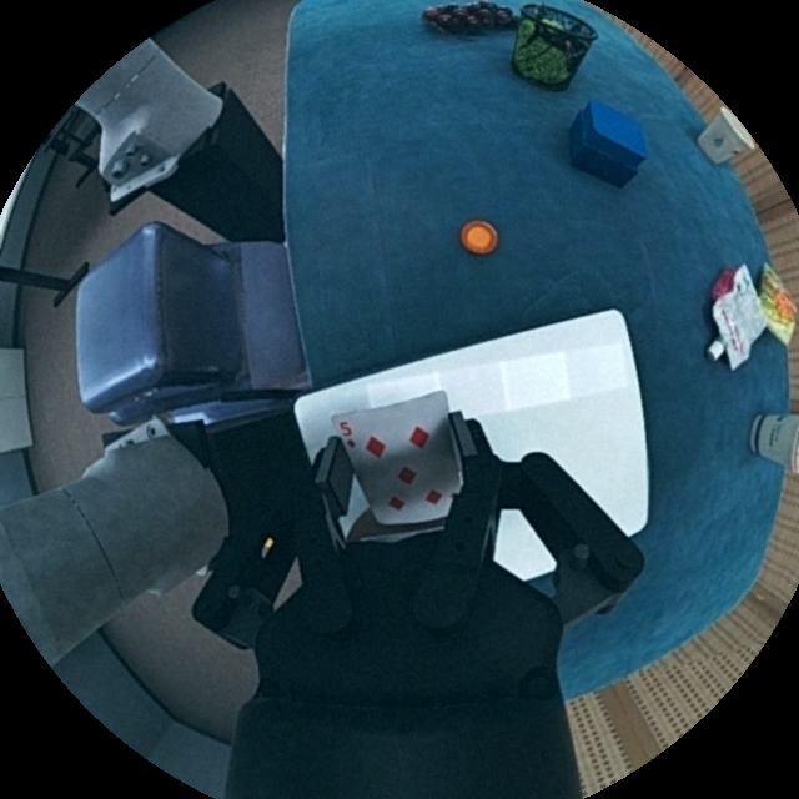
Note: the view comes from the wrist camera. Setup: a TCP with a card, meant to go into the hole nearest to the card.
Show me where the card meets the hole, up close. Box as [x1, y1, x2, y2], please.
[300, 320, 530, 550]
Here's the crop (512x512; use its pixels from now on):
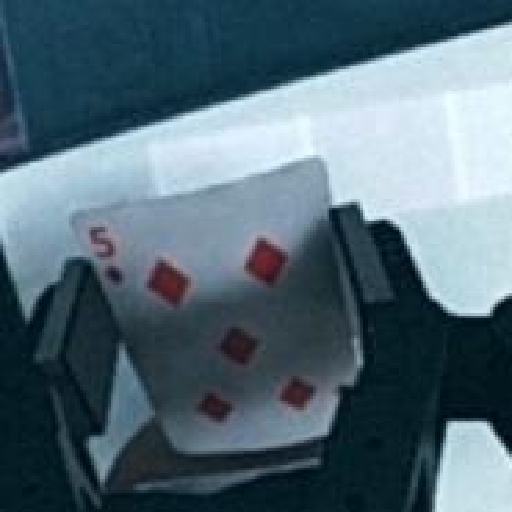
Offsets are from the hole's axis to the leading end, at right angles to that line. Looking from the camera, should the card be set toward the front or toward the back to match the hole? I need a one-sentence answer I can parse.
It should be set toward the front.
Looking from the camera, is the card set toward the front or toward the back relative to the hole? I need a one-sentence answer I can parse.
It is set toward the back.
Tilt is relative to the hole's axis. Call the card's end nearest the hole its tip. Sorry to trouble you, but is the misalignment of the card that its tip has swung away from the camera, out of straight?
Yes
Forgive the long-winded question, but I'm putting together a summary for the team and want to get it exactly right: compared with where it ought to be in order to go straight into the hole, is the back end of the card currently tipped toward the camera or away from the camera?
Toward
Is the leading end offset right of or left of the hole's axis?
Right
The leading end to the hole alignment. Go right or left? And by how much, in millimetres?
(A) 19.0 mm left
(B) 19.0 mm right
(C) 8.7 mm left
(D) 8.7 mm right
C
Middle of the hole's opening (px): [250, 483]
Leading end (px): [270, 444]
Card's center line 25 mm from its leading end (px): [253, 388]
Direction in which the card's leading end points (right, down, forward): [0.22, 0.84, 0.49]
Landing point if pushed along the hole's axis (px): [275, 460]
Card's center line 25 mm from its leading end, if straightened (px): [252, 383]
